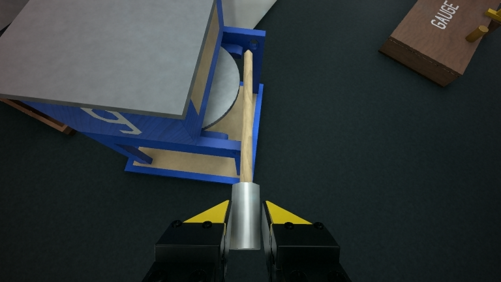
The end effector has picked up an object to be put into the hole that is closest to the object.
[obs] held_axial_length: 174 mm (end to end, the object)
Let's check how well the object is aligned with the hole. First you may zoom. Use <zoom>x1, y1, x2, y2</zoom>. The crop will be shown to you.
<zoom>210, 0, 310, 100</zoom>
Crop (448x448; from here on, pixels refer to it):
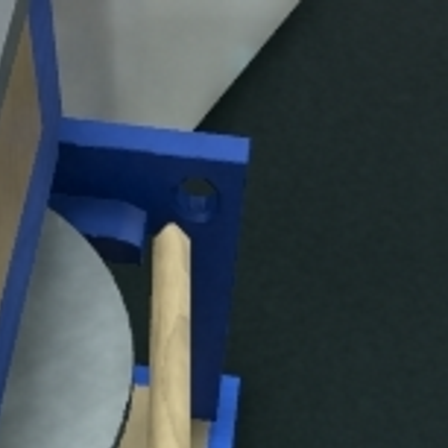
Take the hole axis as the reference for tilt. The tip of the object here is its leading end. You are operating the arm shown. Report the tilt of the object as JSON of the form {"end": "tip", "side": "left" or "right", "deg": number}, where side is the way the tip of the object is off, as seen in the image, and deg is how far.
{"end": "tip", "side": "left", "deg": 5}
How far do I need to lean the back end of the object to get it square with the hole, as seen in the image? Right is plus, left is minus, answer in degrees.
-5°
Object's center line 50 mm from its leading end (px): x=169, y=390
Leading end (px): x=172, y=230
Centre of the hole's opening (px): x=196, y=200
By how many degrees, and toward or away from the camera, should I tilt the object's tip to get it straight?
11 degrees, toward the camera.
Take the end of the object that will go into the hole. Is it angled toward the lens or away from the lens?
Away from the lens
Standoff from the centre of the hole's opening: 1.22 cm
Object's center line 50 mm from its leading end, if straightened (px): x=143, y=418
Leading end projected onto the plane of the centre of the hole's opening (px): x=178, y=189
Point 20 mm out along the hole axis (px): x=186, y=267
